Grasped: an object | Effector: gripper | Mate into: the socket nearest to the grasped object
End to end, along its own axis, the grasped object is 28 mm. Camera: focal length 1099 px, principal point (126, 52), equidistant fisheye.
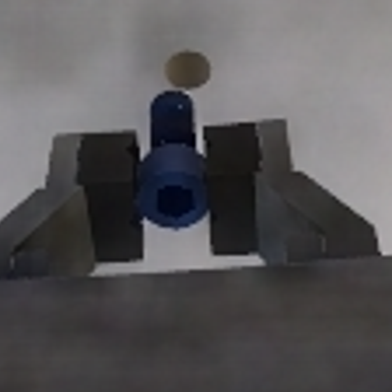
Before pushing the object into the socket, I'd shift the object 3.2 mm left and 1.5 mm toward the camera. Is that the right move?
No. That move goes the wrong way. Shift the object 3.2 mm right and 1.5 mm toward the camera. Then push it straight in.

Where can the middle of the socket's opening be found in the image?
(188, 70)

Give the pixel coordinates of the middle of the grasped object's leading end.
(172, 106)

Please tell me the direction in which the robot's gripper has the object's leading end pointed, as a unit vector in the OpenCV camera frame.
[0.04, -0.54, 0.84]

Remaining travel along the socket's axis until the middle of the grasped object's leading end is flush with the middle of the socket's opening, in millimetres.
9.7 mm

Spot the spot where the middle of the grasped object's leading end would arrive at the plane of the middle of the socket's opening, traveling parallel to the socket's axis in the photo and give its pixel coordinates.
(171, 77)

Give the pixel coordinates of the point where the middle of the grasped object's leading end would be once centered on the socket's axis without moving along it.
(189, 98)
